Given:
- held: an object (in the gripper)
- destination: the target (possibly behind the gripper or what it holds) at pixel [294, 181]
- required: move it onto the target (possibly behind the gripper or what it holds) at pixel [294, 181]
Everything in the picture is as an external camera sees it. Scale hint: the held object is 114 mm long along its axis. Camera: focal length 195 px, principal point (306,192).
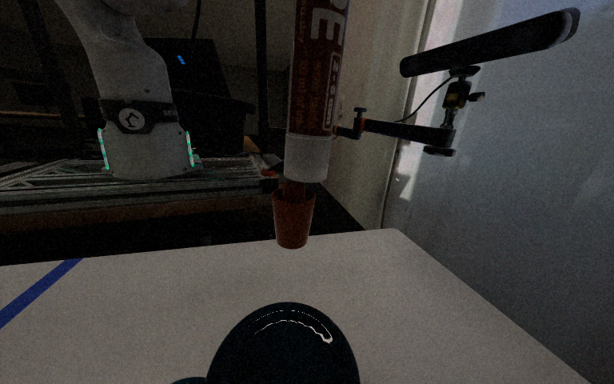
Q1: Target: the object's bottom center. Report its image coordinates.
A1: (305,175)

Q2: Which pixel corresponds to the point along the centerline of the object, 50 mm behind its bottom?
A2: (319,26)

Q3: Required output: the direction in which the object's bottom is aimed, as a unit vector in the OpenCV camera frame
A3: [-0.10, 0.92, 0.37]

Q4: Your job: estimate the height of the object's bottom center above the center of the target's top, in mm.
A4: 2.7 mm

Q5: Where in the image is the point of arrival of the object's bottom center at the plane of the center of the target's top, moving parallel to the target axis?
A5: (304,181)

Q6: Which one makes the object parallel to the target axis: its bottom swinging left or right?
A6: Right

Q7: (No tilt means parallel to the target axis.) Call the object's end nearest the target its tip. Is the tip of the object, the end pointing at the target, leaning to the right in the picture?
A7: No
